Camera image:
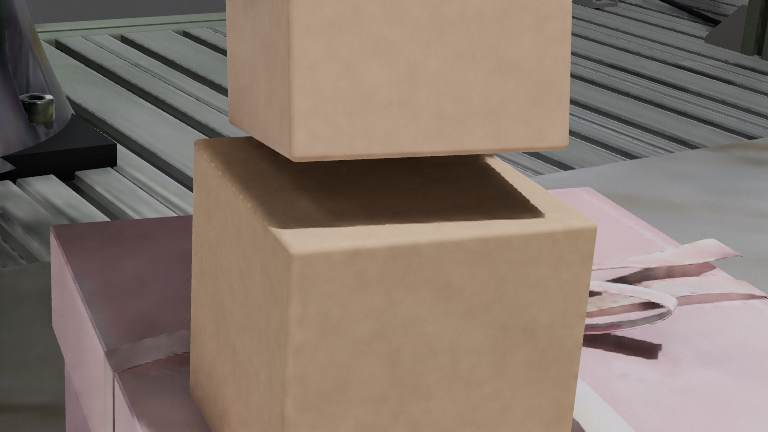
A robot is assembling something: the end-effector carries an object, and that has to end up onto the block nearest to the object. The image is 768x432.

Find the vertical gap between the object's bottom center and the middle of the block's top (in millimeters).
7
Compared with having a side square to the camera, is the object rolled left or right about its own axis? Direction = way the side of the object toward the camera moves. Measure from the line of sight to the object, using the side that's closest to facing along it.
right
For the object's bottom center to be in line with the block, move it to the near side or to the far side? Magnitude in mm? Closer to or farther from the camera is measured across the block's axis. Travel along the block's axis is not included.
1 mm to the near side
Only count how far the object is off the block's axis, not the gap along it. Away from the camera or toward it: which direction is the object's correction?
Toward the camera.
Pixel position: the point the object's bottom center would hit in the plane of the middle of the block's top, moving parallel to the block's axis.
[382, 175]
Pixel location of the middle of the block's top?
[383, 177]
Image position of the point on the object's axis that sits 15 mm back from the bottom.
[385, 41]
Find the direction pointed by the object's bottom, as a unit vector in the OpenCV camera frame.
[0.00, 0.98, 0.18]
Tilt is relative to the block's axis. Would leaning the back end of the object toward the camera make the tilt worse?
No
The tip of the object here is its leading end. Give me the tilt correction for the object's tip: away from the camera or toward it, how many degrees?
Away from the camera, 9°
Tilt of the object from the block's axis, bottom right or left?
right
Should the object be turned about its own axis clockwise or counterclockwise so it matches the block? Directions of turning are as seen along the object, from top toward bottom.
counterclockwise
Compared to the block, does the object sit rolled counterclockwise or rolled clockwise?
clockwise
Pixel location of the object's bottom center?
[385, 136]
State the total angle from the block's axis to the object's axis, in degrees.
10
